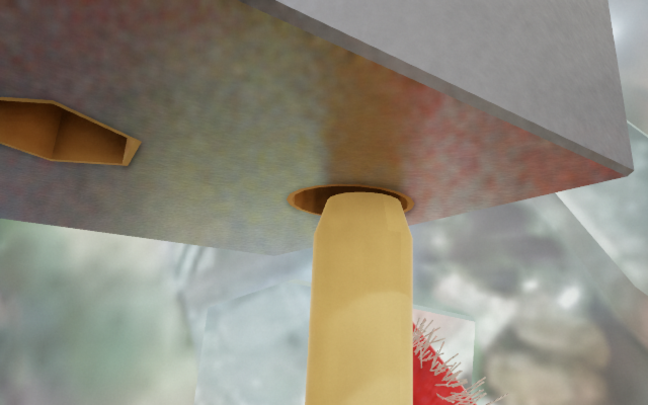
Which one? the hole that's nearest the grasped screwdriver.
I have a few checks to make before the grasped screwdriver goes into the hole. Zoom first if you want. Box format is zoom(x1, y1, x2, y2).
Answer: zoom(180, 5, 580, 405)
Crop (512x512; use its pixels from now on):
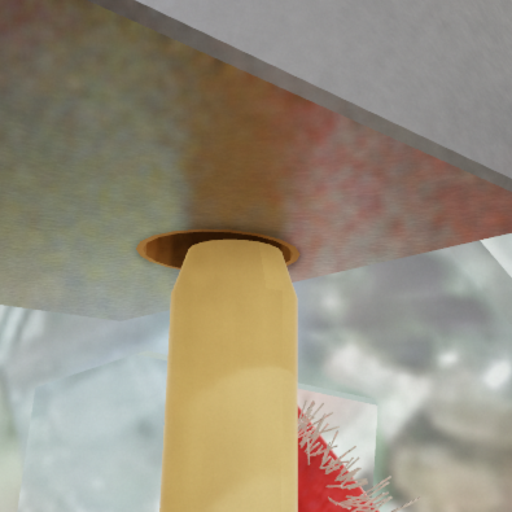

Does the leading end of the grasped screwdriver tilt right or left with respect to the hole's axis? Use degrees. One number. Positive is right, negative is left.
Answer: 0

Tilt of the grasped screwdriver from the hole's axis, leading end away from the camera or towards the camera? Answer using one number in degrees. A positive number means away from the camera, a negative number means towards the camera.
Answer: -1

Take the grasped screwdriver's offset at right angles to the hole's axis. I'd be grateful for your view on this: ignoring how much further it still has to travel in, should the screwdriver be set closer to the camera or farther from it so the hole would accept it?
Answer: farther

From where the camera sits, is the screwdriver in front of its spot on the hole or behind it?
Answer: in front

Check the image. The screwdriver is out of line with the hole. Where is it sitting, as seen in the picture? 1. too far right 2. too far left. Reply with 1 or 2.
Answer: 1

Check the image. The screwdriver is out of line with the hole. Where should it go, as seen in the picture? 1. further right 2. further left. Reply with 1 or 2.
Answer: 2

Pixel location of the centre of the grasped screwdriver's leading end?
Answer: (234, 252)

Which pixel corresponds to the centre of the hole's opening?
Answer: (217, 254)

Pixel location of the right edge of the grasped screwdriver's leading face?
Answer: (286, 254)

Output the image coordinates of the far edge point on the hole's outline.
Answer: (217, 272)

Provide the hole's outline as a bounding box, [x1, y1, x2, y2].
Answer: [144, 231, 291, 272]

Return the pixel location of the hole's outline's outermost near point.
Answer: (216, 231)

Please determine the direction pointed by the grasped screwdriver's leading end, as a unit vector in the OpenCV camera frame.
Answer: [0.05, -0.96, 0.26]

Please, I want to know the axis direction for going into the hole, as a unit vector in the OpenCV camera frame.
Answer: [0.05, -0.96, 0.27]

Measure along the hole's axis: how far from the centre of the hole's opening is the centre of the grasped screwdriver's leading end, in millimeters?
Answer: 0.9 mm

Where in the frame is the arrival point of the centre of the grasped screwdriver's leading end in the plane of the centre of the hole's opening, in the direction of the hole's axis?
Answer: (235, 244)
